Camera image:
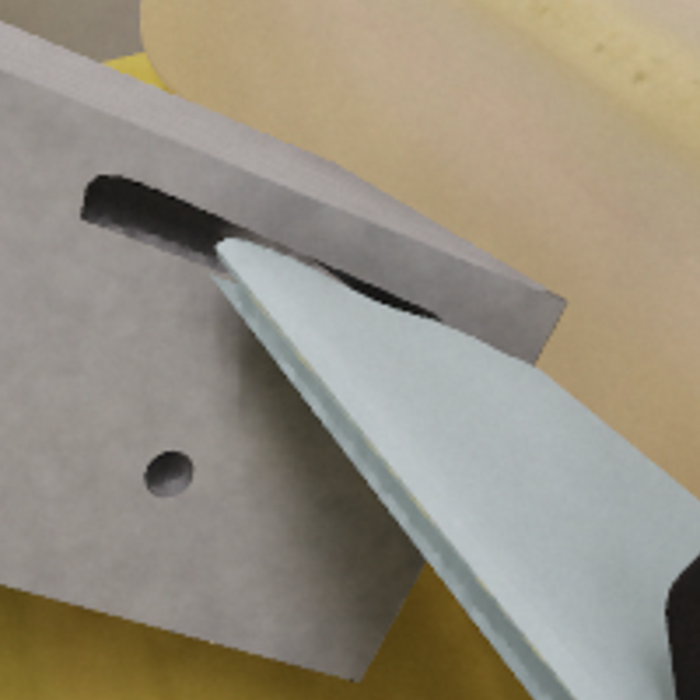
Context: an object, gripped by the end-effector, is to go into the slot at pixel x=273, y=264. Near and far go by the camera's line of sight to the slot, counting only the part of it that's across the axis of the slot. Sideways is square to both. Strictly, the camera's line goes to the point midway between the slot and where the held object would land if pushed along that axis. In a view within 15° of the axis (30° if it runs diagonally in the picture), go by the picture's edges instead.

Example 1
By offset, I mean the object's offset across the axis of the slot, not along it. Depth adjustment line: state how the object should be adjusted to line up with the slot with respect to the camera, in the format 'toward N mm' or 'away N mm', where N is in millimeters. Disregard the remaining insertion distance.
toward 10.8 mm
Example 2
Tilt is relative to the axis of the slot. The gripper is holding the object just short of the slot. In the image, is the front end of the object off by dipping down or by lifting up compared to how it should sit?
up
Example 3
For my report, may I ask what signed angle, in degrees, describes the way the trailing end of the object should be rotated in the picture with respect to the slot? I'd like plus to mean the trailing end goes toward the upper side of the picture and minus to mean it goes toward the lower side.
+4°
